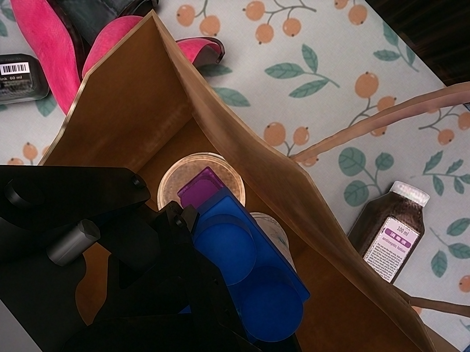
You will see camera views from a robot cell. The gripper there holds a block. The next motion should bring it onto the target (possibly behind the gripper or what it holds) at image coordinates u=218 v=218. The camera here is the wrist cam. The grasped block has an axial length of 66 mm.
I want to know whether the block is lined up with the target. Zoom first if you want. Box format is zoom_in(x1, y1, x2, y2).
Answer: zoom_in(110, 122, 340, 352)
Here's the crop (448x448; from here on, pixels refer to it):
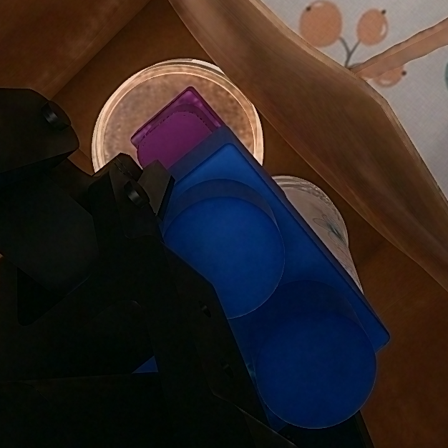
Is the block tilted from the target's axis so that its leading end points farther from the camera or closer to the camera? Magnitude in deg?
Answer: farther, 2°
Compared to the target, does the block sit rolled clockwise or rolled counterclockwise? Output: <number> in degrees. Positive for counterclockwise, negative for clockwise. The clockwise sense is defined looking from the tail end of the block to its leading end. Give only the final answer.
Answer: -1
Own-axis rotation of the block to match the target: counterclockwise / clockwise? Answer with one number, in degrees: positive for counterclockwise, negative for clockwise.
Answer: 1
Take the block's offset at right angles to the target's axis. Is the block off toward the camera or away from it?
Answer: away
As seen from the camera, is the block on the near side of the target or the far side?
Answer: far
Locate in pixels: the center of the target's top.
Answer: (210, 187)
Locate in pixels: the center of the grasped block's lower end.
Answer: (209, 270)
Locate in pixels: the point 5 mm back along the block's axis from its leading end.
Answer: (209, 277)
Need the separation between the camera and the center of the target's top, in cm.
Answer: 21.1 cm
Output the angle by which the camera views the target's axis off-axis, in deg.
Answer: 14°
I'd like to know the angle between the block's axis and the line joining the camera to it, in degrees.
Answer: 21°
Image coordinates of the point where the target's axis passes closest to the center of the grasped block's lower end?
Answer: (210, 220)
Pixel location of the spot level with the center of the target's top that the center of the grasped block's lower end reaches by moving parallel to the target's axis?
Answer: (210, 229)
